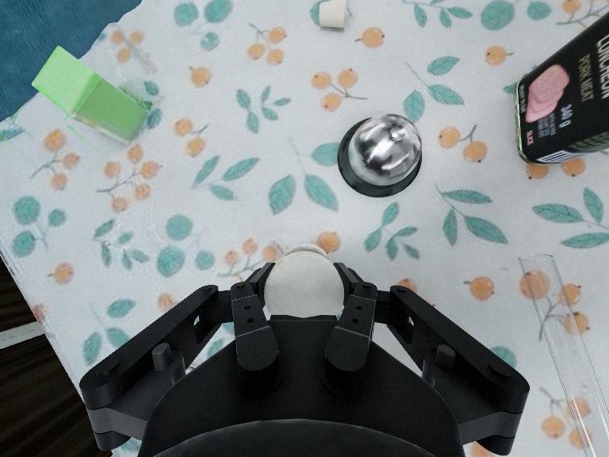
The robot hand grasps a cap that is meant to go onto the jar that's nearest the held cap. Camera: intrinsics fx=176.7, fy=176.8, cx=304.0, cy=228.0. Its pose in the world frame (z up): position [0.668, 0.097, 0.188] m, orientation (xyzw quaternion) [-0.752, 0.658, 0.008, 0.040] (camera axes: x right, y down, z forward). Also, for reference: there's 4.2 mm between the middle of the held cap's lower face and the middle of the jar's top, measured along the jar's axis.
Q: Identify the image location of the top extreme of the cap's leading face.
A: (304, 251)
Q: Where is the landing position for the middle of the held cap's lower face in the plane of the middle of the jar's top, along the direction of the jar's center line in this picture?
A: (304, 285)
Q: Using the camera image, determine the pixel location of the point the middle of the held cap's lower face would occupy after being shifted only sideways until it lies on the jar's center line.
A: (303, 279)
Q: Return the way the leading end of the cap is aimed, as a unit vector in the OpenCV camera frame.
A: [0.01, -0.08, 1.00]
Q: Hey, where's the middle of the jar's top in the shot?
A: (303, 277)
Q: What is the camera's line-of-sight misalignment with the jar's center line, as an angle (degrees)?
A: 13 degrees
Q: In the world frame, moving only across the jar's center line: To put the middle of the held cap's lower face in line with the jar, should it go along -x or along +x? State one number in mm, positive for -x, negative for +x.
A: -6.0
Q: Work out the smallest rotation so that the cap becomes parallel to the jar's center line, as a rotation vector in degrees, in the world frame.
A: [-4, 7, 0]
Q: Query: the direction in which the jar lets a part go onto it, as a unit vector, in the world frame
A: [0.00, 0.00, -1.00]
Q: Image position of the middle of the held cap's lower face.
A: (304, 287)
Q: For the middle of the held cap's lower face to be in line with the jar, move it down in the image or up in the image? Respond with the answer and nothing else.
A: up
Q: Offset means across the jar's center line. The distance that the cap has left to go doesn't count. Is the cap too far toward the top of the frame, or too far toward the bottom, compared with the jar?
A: Too far toward the bottom
